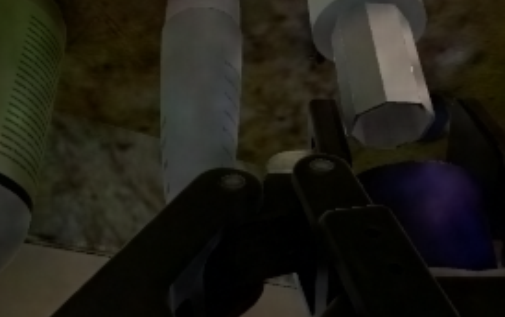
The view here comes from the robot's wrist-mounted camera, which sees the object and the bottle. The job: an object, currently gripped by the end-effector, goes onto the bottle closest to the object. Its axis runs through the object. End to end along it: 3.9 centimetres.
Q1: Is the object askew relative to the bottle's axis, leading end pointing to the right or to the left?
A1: right
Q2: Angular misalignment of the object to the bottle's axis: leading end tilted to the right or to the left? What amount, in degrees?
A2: right, 4°
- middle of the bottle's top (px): [390, 126]
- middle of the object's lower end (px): [407, 195]
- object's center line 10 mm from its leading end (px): [412, 232]
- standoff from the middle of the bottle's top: 20.8 mm
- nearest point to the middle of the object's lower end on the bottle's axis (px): [406, 195]
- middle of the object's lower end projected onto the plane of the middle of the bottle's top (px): [392, 126]
